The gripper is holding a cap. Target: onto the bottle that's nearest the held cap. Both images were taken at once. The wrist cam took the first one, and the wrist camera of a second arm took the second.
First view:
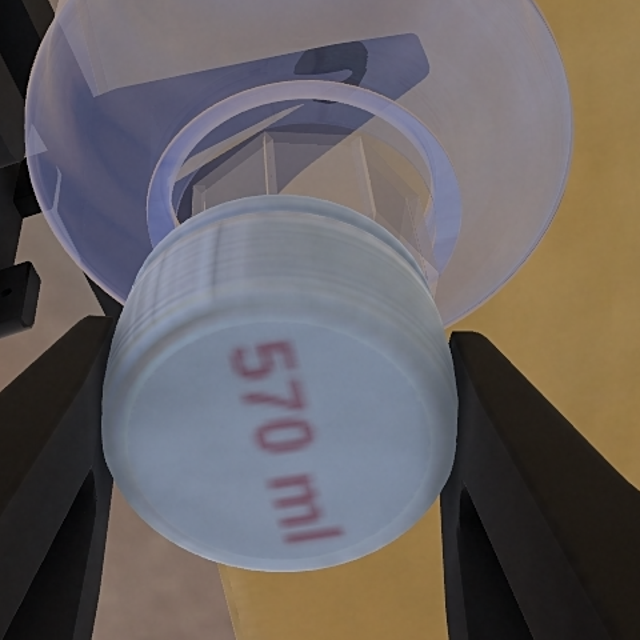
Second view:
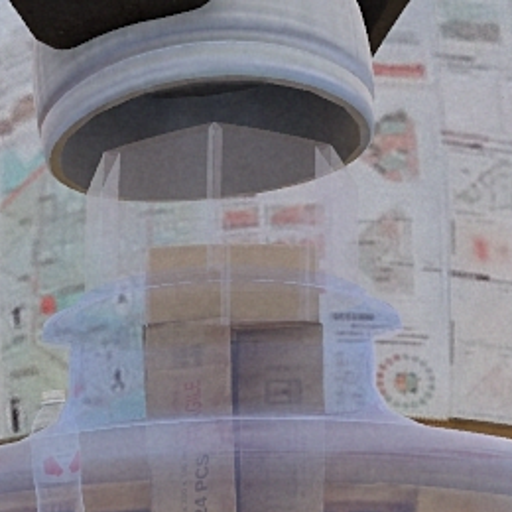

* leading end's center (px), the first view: (280, 326)
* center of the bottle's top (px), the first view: (311, 309)
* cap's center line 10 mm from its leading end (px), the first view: (279, 387)
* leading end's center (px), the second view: (210, 150)
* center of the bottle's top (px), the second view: (221, 181)
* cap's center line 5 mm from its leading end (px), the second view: (206, 113)
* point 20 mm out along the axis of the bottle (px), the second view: (223, 47)
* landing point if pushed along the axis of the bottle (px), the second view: (210, 170)
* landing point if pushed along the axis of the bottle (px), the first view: (279, 310)

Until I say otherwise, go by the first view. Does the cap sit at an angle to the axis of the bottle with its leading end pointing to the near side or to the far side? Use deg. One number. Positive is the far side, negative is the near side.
+4
